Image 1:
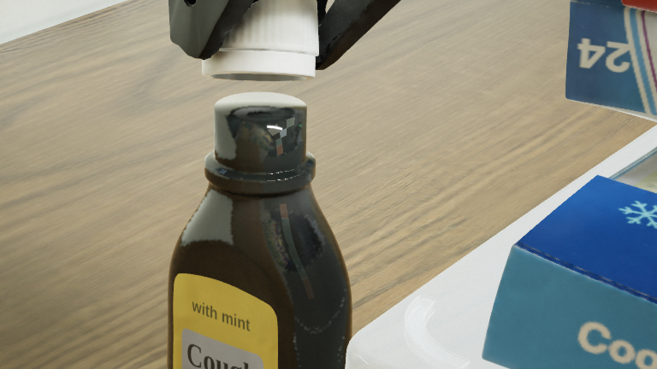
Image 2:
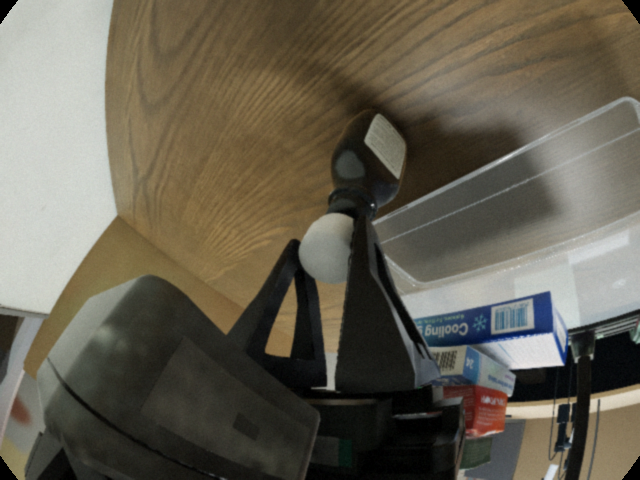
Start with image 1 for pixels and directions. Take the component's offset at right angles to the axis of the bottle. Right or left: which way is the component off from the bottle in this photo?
It's off to the left.
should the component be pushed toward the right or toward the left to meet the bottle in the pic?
toward the right
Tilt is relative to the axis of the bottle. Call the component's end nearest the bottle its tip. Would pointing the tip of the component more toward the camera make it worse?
Yes
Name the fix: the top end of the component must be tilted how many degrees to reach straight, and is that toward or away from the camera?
22.6 degrees toward the camera
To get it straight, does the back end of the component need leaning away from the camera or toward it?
Toward the camera
